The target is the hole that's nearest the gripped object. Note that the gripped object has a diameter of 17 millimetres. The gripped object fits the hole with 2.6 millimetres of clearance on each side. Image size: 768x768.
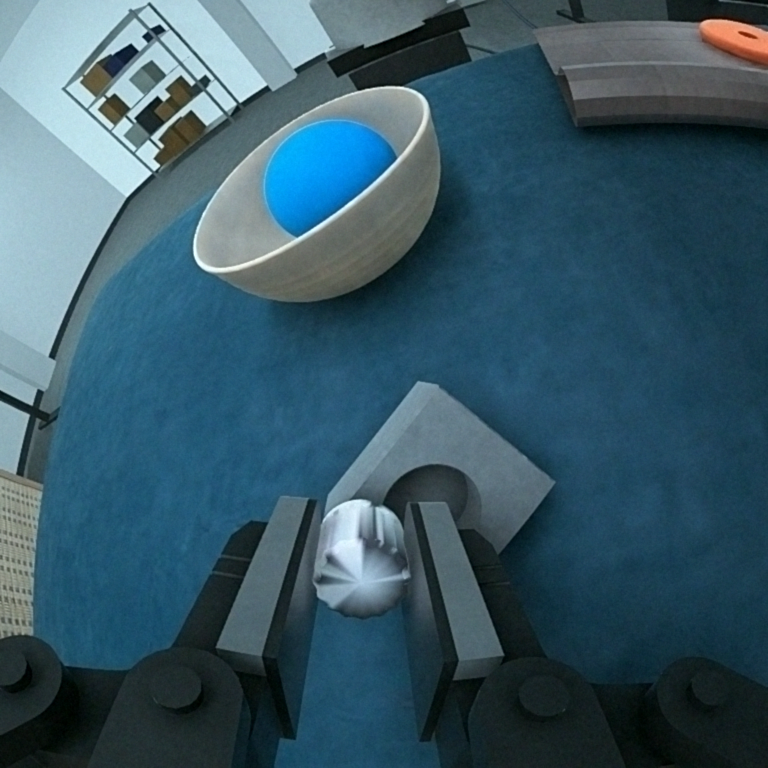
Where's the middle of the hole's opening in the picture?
[432, 513]

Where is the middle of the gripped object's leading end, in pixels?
[361, 539]

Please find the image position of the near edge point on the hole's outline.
[420, 466]

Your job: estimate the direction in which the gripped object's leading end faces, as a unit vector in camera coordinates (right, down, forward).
[-0.06, 0.00, 1.00]

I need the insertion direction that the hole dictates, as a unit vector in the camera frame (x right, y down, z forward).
[-0.08, -0.03, 1.00]

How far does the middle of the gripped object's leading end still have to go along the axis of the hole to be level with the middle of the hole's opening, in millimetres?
5.6 mm

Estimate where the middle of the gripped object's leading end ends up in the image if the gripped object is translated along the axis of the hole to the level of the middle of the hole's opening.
[360, 528]
